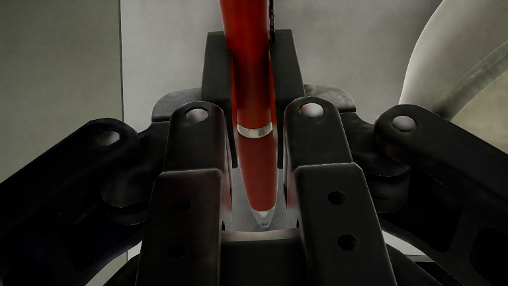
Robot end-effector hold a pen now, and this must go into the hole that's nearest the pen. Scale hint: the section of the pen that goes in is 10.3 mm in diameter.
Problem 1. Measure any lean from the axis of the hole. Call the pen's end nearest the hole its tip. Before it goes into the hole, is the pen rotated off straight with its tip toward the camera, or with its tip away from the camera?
It's rotated with its tip toward the camera.
